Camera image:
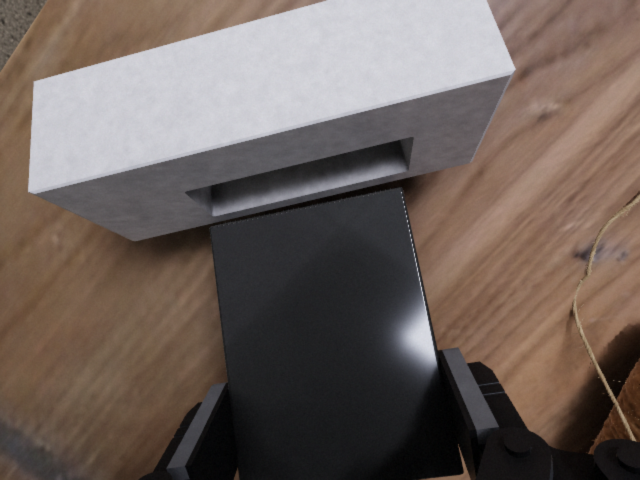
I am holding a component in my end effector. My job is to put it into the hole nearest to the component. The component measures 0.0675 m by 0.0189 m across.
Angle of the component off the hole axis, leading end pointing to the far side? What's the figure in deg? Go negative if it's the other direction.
-8
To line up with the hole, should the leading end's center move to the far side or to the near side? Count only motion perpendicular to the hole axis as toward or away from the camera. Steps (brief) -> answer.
Leading end at (307, 210), hole at (302, 180)
Gap along the axis ≈ 3.9 mm
Pushed straight in, it lands at (305, 200)
Its miss has a component of 19.9 px to the far side
Scale that way ≈ 1.25 px/mm
Offset = 19.9 / 1.25 = 15.9 mm
Answer: Near side
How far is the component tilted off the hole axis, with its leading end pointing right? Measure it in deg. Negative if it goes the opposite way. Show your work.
Leading end at (307, 210)
50 mm back along its center line: (330, 352)
If it were straight, that would be at (334, 352)
The difference has a component of 3.3 px left
At about 3.03 px/mm, that's 3.3 / 3.03 = 1.1 mm
Its rear end leans asin(1.1 / 50) = 1° that way, so its leading end points right
Answer: 1
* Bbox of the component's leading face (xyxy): [208, 183, 401, 232]
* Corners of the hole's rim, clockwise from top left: (183, 192), (414, 136), (408, 170), (213, 216)
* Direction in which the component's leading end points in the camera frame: [-0.17, -0.97, 0.18]
